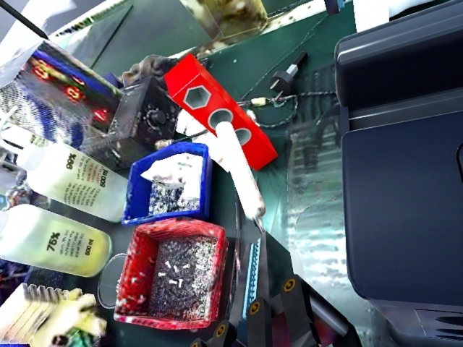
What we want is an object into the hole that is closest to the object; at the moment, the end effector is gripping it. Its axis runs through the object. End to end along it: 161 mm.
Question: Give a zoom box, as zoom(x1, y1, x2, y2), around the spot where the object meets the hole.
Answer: zoom(170, 90, 270, 190)
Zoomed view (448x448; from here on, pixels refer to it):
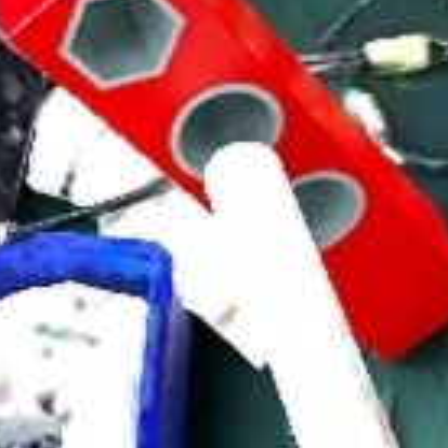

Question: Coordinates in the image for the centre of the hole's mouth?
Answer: (226, 133)

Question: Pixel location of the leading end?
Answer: (238, 165)

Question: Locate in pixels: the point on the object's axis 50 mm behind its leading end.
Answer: (302, 325)

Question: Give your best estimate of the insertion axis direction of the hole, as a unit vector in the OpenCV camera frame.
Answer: [-0.30, -0.72, 0.62]

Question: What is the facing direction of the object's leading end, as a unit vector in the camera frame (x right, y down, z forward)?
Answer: [-0.27, -0.72, 0.64]

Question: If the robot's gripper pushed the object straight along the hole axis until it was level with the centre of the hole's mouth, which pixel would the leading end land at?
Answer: (220, 126)

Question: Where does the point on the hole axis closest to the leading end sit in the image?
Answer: (244, 173)

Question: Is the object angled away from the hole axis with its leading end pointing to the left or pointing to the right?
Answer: right

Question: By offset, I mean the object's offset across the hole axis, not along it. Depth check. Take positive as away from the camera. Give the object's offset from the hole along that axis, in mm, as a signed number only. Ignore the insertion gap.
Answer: -3

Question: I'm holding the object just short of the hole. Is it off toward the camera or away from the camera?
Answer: It's off toward the camera.
